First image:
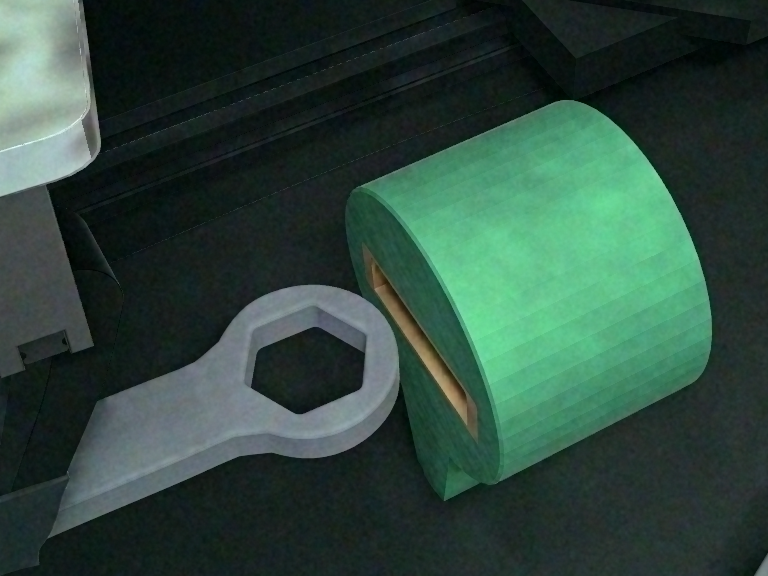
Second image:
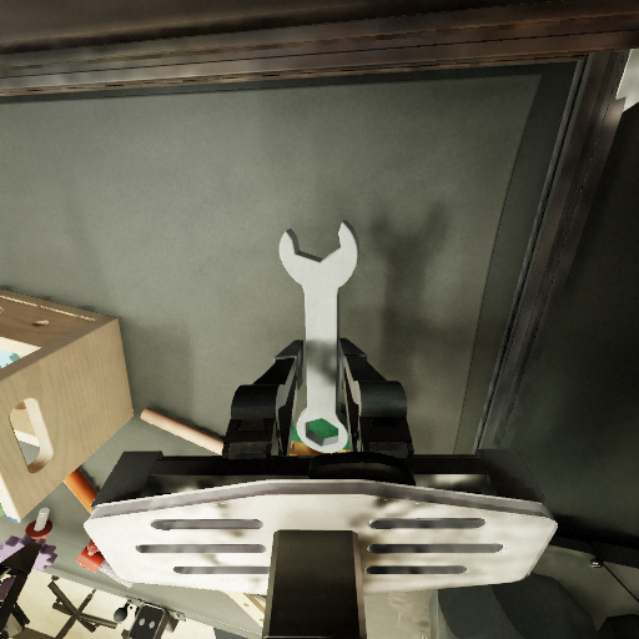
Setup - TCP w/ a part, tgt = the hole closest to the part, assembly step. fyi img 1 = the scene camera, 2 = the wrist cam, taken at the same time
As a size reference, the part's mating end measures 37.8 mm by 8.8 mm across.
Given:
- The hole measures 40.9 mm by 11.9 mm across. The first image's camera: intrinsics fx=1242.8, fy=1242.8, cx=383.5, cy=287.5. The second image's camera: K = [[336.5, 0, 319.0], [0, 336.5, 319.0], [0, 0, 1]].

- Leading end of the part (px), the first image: [388, 332]
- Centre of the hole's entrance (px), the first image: [417, 338]
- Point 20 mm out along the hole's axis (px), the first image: [331, 378]
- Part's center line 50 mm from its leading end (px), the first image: [165, 428]
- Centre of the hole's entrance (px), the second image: [317, 451]
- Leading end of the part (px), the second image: [323, 448]
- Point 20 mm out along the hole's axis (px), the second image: [316, 431]
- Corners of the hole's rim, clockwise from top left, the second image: [293, 441], [345, 450], [343, 462], [288, 453]
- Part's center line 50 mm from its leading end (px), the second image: [323, 394]
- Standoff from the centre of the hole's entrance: 4 mm
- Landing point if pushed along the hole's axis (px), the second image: [323, 452]
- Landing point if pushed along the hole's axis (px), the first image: [406, 323]
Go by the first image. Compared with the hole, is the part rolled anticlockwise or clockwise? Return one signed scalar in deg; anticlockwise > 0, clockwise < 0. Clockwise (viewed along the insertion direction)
-1
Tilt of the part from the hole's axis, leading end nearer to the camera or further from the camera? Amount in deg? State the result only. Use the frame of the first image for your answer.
0°
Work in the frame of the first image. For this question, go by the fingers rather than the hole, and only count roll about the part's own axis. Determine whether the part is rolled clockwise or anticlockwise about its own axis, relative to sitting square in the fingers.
Clockwise
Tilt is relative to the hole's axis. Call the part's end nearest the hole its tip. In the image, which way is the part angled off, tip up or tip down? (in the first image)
Tip down
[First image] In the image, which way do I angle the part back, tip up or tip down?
Tip up
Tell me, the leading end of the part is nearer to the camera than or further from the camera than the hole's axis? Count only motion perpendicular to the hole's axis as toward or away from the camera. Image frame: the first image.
Further
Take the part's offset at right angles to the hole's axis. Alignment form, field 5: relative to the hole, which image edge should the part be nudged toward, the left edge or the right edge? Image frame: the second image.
Left edge
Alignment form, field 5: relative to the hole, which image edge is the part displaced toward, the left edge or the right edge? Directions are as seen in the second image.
Right edge
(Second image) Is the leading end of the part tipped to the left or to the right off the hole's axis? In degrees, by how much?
Left, 1°
